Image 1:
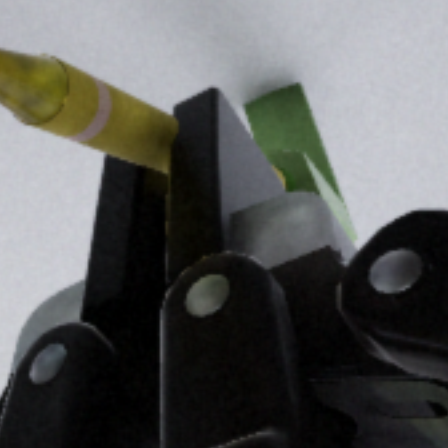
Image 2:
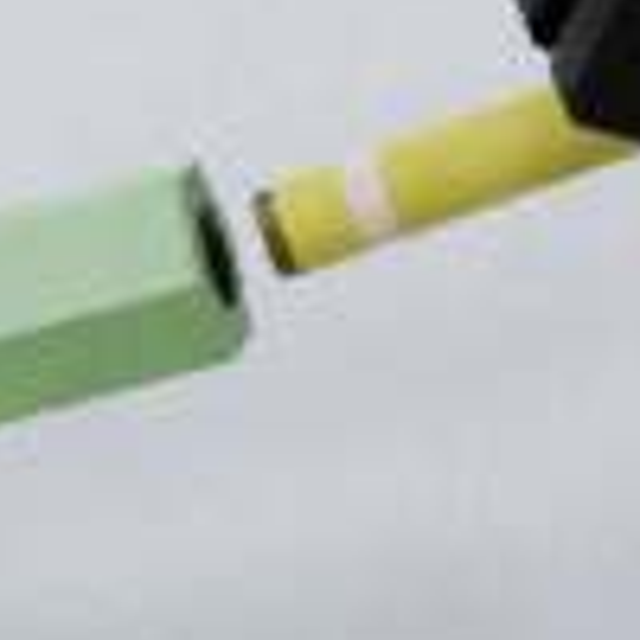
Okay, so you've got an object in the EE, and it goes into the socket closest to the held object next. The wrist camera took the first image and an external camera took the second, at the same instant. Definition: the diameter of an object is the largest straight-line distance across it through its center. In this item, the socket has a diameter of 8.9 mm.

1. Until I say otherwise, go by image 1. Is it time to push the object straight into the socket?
Not yet. Swing the object's back end 7° to the right and 2° toward the top of the picture, pivoting on its leading end. Then guide it straight in.
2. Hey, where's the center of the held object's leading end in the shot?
[267, 188]
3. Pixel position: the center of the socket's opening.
[272, 190]
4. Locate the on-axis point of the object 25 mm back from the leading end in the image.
[214, 165]
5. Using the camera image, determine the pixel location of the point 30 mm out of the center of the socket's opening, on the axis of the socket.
[233, 153]
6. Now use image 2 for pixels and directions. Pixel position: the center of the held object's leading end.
[265, 238]
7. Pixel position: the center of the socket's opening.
[217, 257]
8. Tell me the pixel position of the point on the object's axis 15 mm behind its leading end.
[439, 175]
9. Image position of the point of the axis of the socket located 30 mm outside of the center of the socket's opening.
[572, 159]
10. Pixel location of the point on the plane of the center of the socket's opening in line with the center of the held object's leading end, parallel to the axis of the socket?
[215, 252]
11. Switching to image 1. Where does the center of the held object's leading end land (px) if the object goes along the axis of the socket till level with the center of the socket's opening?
[272, 192]
